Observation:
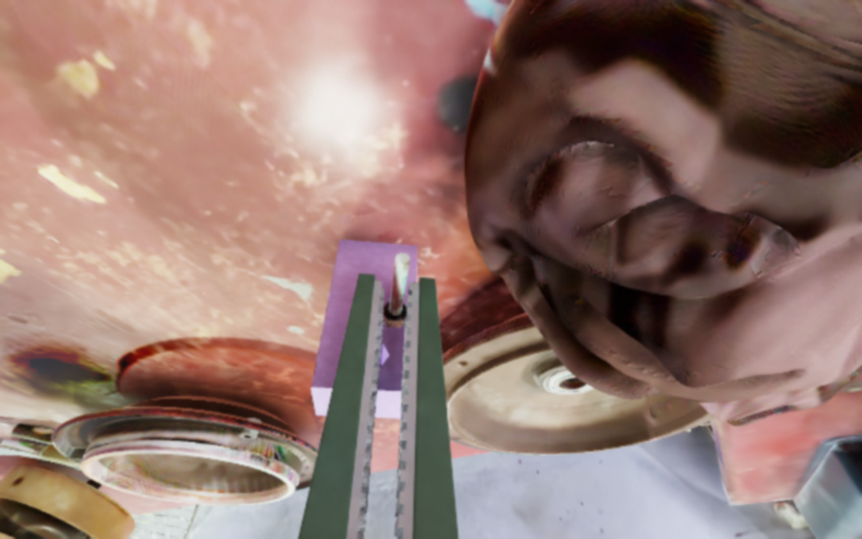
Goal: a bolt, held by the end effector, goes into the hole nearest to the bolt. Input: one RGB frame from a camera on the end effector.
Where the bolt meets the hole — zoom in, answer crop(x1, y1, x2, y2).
crop(300, 250, 450, 400)
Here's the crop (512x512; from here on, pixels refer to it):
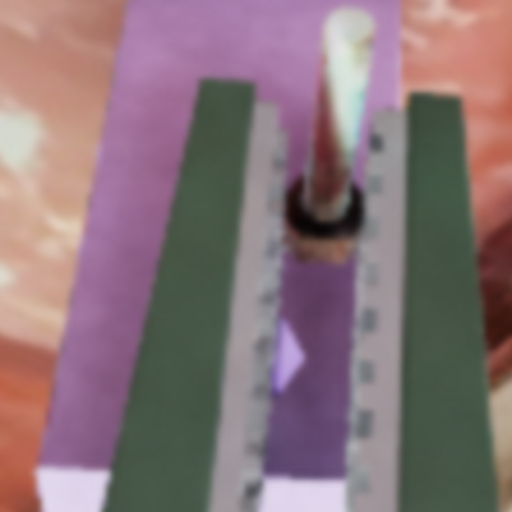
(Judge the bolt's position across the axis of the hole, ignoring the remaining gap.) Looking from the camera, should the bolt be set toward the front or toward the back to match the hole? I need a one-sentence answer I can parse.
It should be set toward the front.
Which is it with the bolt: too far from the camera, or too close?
Too far from the camera, 2.5 mm.
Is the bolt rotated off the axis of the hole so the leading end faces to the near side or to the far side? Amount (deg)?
near side, 4 degrees
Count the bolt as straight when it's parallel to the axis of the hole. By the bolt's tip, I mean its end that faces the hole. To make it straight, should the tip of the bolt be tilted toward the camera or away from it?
The tip should be tilted 4° away from the camera.
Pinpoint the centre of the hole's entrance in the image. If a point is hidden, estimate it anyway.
(255, 355)
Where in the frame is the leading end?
(321, 231)
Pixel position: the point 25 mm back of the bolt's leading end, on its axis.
(339, 40)
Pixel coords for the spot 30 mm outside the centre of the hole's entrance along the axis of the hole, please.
(264, 180)
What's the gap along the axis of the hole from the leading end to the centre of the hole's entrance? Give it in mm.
19.4 mm
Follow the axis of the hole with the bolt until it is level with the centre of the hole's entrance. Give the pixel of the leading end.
(310, 337)
